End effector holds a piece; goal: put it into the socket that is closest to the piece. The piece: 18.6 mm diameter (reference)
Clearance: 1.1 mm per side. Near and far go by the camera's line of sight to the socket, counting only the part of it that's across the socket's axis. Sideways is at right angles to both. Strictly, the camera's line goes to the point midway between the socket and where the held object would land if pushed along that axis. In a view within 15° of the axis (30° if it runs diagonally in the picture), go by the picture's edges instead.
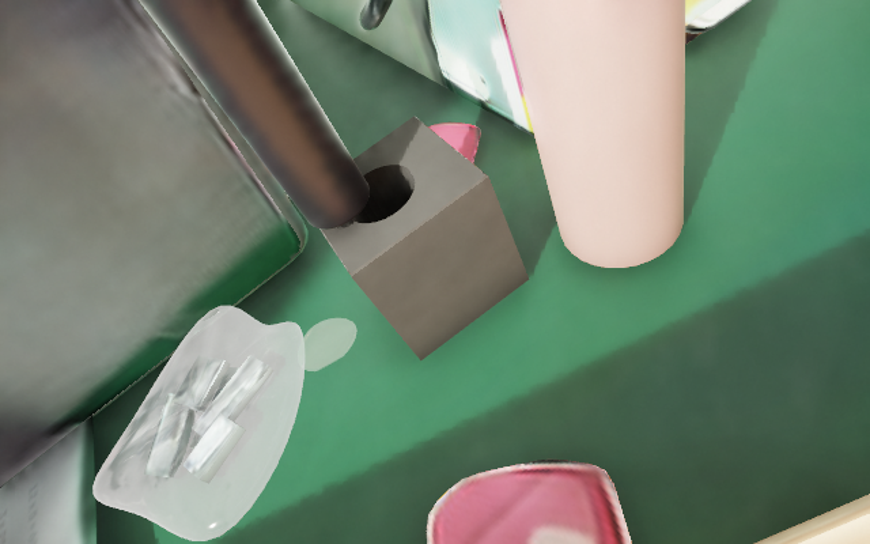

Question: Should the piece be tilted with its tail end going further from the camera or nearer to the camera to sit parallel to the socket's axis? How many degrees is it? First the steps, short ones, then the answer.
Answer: If it were straight, the piece would be seen about 53° from end-on
It's seen about 58° from end-on
Its tail end leans 58 - 53 = 5° further from the camera, so its bottom points nearer to the camera
Answer: nearer, 5°
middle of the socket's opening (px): x=379, y=193
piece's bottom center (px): x=339, y=205
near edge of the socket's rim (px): x=394, y=213
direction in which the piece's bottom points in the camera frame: [0.37, 0.63, 0.69]
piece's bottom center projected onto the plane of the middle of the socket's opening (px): x=342, y=209
